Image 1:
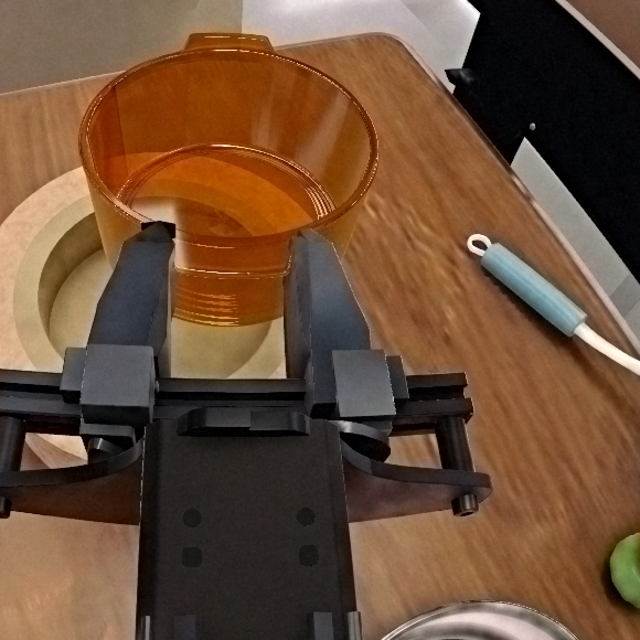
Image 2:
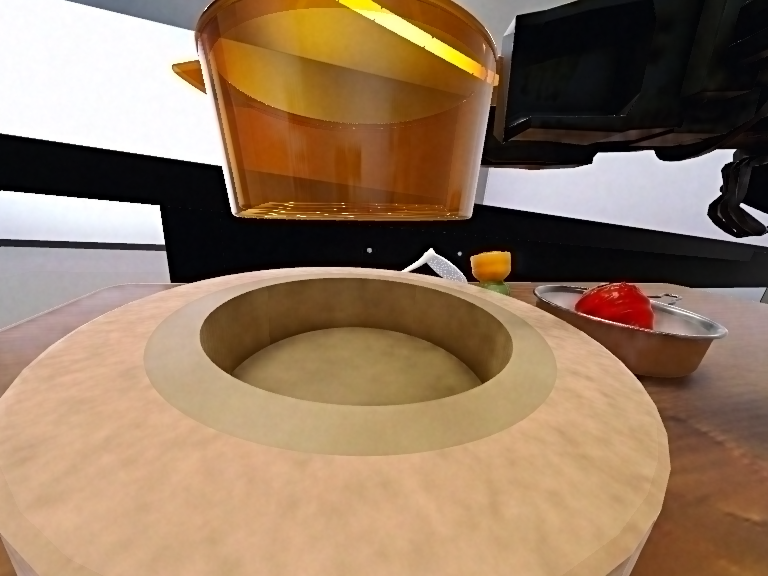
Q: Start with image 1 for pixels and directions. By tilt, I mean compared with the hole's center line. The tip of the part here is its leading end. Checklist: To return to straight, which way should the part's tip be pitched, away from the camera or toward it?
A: The tip should be pitched 4° away from the camera.
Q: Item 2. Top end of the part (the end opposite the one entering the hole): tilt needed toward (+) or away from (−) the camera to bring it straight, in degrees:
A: 4°
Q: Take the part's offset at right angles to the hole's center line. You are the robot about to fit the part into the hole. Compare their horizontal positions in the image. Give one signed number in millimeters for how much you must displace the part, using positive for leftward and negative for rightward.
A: +22.2 mm
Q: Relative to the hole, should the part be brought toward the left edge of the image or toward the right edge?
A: It should be brought toward the left edge.
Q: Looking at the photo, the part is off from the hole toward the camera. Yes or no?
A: No
